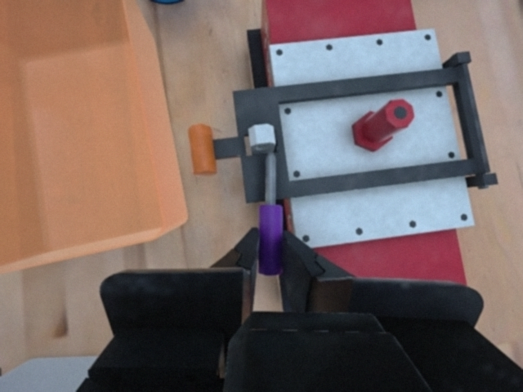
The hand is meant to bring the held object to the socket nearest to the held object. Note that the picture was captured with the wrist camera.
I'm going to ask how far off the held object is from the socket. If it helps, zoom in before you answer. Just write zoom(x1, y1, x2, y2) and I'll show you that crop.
zoom(220, 100, 320, 200)
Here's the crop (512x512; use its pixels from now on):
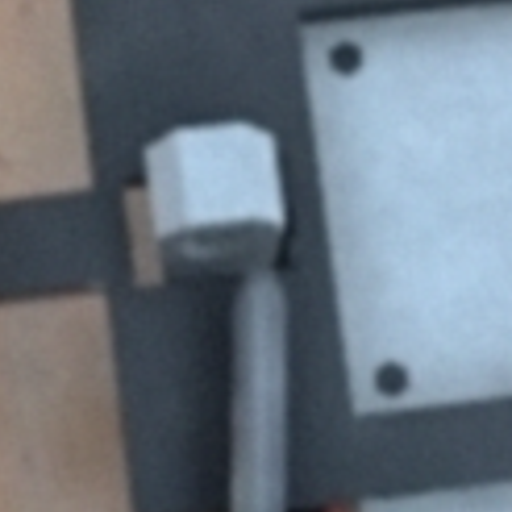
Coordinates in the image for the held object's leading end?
(260, 270)
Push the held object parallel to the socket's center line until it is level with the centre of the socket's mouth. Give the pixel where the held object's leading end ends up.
(255, 234)
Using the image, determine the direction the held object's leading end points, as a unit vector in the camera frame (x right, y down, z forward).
[0.01, -0.99, 0.13]
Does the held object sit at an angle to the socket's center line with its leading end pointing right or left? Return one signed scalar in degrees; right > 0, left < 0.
+8
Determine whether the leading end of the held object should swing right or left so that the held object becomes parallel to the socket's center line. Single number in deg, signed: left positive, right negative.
+8
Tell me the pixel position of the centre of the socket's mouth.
(219, 244)
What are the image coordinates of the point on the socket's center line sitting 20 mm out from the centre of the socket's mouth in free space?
(239, 396)
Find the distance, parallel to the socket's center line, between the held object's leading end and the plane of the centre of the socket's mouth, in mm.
4.7 mm
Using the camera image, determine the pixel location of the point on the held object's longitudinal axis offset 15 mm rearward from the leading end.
(259, 386)
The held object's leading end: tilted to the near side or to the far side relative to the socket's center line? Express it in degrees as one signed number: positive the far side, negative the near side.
+5
